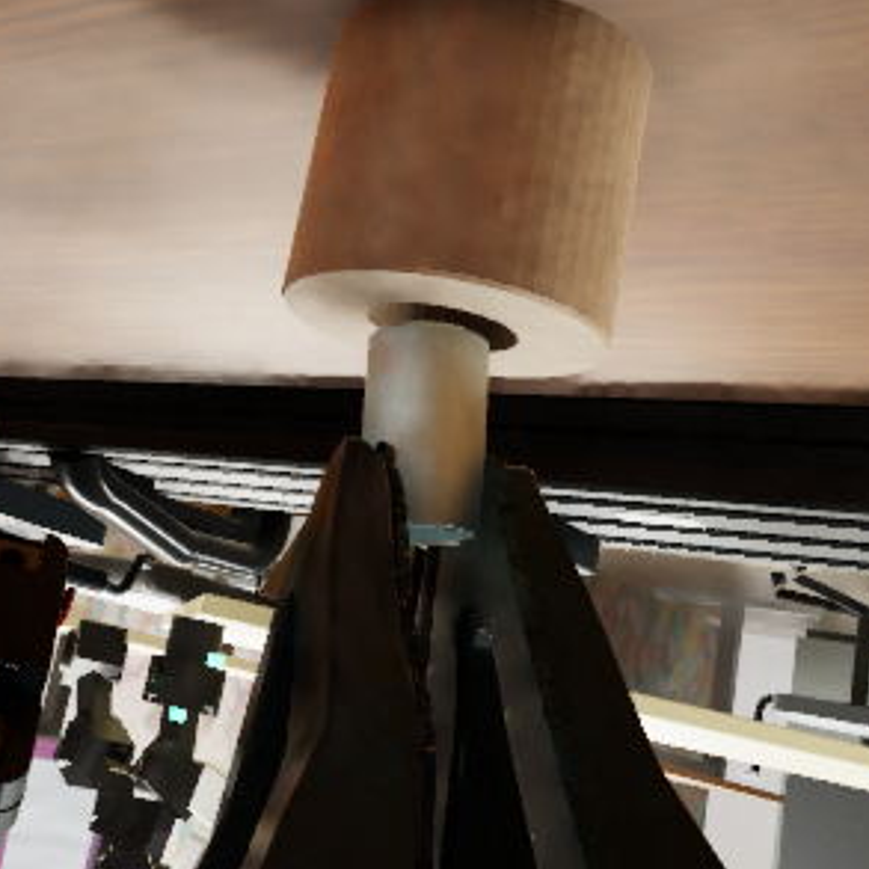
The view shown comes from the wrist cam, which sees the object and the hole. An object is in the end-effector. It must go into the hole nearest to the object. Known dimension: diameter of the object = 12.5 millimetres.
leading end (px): (429, 338)
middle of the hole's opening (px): (441, 328)
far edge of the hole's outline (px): (437, 348)
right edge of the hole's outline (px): (518, 342)
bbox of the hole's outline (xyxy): [366, 302, 518, 352]
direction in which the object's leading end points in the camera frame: [0.10, -0.94, 0.32]
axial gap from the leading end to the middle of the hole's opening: 2.0 mm
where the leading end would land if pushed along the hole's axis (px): (432, 320)
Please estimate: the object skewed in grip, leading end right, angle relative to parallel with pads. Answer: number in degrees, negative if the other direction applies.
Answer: -1
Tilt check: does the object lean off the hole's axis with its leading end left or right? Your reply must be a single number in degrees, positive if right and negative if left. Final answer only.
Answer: -7
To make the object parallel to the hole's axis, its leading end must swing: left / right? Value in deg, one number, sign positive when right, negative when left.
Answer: 7
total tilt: 7 deg
